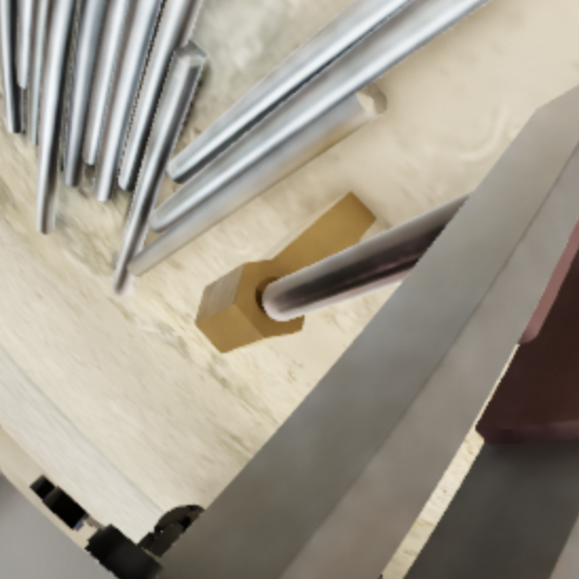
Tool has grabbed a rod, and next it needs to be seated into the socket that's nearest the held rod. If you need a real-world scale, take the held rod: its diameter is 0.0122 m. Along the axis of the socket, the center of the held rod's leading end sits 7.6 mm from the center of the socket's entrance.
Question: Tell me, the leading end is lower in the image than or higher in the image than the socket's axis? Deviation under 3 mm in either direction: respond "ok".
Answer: ok
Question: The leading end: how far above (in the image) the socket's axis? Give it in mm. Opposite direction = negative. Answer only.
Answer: -2
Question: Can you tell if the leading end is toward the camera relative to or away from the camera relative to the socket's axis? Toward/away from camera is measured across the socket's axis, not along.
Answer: Toward
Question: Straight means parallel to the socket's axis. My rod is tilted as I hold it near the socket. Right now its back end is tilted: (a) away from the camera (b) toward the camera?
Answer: b
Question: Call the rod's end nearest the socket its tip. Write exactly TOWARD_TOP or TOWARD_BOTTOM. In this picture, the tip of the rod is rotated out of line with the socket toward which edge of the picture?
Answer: TOWARD_TOP
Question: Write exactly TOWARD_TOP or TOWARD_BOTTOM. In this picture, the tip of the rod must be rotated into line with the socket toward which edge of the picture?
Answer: TOWARD_BOTTOM
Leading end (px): (279, 301)
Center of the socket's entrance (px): (273, 296)
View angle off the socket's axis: 30 degrees
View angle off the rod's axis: 28 degrees
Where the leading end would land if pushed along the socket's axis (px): (268, 306)
